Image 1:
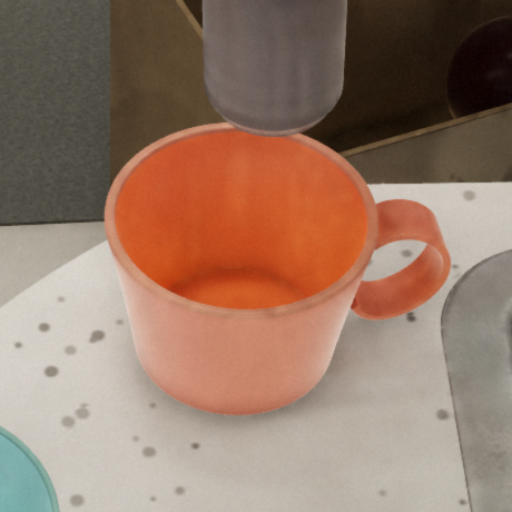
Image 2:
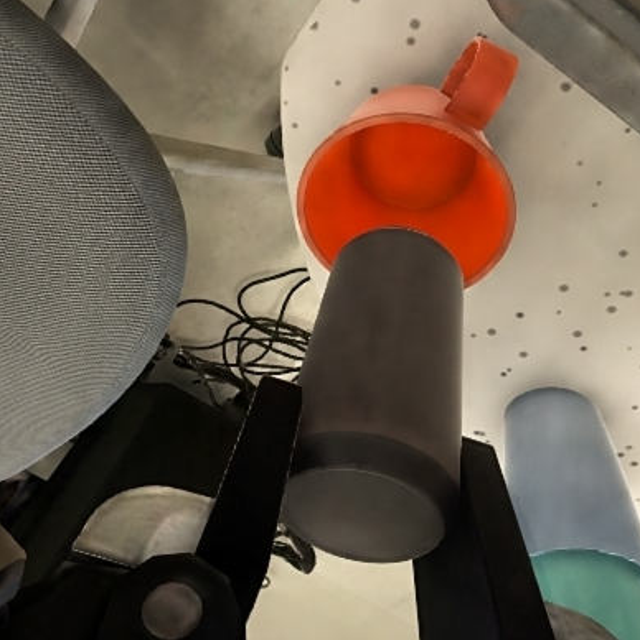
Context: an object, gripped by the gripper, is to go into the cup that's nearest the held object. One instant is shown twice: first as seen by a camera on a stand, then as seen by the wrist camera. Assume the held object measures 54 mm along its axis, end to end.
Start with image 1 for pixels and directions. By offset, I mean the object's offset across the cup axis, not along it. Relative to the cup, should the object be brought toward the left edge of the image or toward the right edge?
It should be brought toward the left edge.
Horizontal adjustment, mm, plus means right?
-4.9 mm
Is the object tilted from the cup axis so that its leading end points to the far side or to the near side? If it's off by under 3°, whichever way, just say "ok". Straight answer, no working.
ok
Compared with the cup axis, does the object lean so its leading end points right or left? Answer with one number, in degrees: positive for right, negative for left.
+3
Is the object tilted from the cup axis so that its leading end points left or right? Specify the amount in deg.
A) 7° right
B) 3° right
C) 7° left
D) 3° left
B
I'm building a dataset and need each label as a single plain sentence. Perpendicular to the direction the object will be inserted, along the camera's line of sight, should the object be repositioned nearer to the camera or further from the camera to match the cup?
It should be repositioned nearer to the camera.
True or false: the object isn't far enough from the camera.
False
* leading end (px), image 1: [273, 96]
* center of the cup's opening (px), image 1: [241, 214]
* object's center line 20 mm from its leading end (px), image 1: [274, 19]
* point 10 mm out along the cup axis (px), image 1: [243, 180]
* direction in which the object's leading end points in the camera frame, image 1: [0.03, 0.66, 0.75]
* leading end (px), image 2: [398, 271]
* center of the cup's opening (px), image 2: [403, 216]
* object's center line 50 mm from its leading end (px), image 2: [363, 491]
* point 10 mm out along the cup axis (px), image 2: [400, 237]
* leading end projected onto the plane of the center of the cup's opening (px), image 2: [408, 198]
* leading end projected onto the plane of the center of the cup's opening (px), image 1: [265, 205]
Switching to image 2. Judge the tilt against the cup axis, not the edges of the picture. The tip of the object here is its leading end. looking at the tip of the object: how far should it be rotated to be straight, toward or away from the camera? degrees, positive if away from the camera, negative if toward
+3°
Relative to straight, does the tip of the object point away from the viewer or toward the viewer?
toward
